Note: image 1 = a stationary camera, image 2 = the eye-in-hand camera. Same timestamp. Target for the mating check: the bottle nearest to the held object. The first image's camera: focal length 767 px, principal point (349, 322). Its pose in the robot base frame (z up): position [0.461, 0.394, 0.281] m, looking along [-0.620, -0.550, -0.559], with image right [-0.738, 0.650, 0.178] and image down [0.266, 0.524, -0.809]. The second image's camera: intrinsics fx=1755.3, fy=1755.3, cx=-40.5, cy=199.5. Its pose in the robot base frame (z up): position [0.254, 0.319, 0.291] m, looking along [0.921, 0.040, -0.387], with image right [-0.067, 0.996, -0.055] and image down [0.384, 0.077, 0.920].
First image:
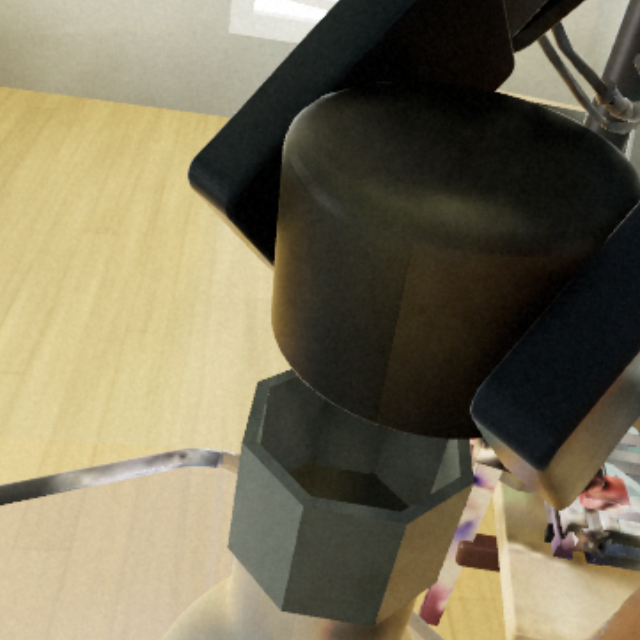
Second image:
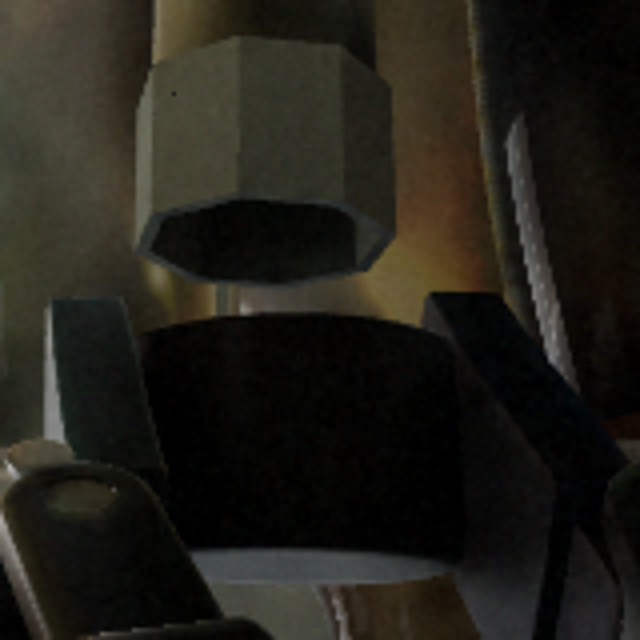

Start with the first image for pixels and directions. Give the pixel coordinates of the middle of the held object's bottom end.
(425, 328)
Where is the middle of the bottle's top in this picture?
(359, 429)
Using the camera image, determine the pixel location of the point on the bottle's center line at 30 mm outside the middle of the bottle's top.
(426, 168)
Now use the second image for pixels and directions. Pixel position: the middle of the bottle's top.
(261, 245)
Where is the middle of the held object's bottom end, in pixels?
(286, 350)
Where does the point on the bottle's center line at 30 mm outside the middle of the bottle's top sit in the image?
(264, 549)
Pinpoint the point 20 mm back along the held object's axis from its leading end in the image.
(291, 569)
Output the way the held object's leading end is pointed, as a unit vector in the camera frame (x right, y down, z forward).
[0.03, -0.95, 0.30]
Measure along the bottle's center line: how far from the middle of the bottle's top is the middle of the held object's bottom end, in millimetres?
12.3 mm
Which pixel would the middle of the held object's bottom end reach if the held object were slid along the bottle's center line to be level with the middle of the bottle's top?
(284, 228)
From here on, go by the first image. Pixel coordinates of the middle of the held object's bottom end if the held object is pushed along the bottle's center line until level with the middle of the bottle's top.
(399, 419)
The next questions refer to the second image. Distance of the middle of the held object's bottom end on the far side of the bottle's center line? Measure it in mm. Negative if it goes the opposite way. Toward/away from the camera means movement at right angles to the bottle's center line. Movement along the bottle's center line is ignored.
-4.5
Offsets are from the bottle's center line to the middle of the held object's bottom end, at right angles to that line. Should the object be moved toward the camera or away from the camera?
away from the camera
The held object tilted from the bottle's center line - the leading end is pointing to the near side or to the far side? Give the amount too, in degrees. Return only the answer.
near side, 6°
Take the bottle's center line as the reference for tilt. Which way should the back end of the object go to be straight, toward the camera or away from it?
Toward the camera, by 6°.
